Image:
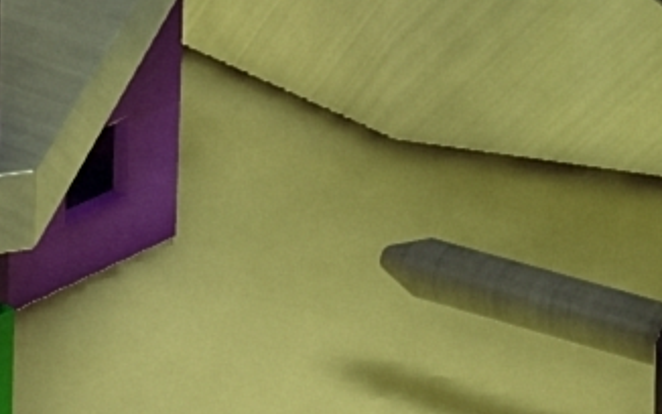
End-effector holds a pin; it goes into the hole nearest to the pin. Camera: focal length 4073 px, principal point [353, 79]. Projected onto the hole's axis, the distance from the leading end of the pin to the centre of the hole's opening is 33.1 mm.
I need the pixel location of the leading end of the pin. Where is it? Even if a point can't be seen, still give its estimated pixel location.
[384, 256]

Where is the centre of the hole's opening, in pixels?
[94, 169]

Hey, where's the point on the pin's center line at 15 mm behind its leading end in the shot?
[542, 301]

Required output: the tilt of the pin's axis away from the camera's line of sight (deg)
58

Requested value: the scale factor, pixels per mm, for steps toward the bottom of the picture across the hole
11.8

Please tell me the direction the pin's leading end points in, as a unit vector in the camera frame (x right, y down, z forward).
[-0.81, -0.21, 0.54]

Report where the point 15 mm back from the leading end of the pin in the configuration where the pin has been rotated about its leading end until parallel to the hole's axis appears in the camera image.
[535, 314]

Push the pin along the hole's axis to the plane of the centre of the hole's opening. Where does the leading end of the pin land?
[76, 139]

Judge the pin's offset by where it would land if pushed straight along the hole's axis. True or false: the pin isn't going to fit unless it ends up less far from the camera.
False

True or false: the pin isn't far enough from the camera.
True

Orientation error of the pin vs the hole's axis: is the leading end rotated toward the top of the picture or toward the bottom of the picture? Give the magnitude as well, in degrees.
4 degrees down

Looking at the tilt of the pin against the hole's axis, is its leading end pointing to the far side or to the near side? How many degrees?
1 degree to the near side
